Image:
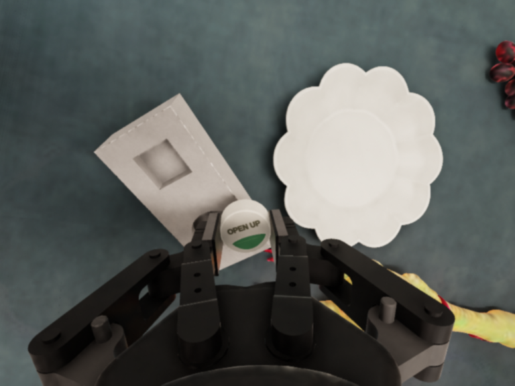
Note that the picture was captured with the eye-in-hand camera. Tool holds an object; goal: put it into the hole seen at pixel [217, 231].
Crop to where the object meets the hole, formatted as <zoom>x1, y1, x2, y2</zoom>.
<zoom>190, 110, 380, 300</zoom>
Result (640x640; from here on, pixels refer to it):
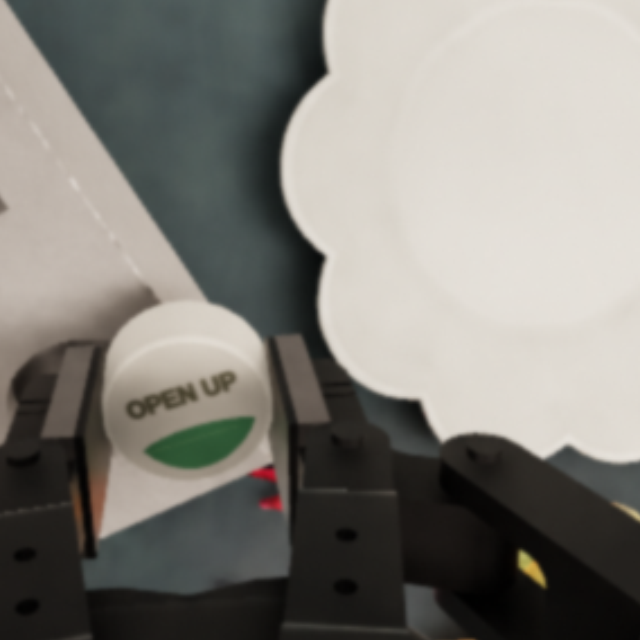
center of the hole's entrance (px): (92, 407)
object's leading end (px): (186, 373)
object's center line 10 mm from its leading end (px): (187, 401)
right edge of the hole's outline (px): (176, 408)
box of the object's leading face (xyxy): [104, 299, 268, 441]
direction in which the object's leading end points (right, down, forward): [-0.05, -0.43, 0.90]
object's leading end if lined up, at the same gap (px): (87, 464)
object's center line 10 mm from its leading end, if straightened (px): (188, 406)
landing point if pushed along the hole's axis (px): (184, 320)
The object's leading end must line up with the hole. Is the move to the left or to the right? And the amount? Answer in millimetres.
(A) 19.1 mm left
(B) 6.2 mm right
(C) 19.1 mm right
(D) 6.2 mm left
A
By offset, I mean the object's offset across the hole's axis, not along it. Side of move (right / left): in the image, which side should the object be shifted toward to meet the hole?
Left
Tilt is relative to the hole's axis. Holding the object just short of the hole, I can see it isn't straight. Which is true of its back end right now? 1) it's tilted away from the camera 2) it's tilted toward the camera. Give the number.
2
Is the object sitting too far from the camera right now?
No
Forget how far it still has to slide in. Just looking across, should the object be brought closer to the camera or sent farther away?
farther away
